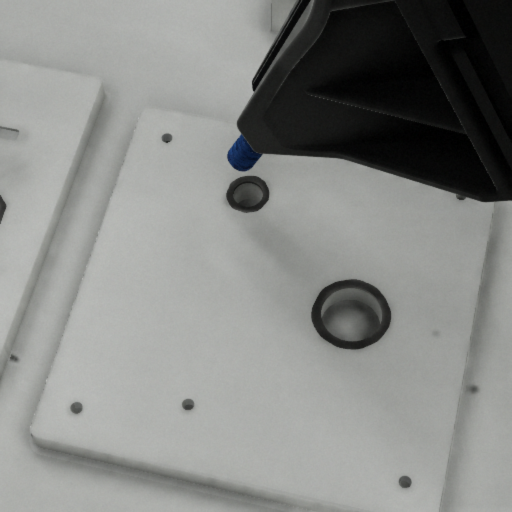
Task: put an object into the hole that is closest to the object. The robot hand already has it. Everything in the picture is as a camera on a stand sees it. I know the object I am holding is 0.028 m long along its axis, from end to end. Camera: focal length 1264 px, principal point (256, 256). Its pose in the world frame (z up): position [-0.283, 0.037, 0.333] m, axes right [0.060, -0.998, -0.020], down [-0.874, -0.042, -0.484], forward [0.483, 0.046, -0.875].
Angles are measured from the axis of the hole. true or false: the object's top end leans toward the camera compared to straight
true

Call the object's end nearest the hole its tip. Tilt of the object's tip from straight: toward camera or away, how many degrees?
Away, 5°

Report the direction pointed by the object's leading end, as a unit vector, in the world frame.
[0.04, 0.37, -0.93]

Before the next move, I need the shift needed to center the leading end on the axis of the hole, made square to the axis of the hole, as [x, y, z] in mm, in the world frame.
[-0.1, -1.8, 0.0]

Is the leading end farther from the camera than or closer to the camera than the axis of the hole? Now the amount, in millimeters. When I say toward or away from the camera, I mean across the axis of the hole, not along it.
0 mm

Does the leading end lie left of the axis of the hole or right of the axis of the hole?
left

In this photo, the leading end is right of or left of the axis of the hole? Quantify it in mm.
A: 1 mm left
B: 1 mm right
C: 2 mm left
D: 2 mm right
C

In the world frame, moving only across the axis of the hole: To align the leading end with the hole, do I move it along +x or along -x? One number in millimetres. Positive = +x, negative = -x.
0

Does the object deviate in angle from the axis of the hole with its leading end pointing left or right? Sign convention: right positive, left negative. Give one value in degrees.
-21

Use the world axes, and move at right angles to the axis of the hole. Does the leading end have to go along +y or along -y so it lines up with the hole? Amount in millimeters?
2 mm -y

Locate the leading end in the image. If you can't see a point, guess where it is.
(240, 159)

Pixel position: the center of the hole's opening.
(248, 194)

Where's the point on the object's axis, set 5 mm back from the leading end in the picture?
(246, 151)

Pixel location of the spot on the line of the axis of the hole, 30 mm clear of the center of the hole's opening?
(245, 136)

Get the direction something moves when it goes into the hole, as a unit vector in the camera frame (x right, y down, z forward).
[0.02, 0.48, 0.87]

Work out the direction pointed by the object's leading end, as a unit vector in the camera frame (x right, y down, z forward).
[-0.35, 0.40, 0.85]

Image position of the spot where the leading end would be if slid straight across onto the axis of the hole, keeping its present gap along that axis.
(246, 160)

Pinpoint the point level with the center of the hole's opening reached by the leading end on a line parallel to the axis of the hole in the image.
(242, 193)
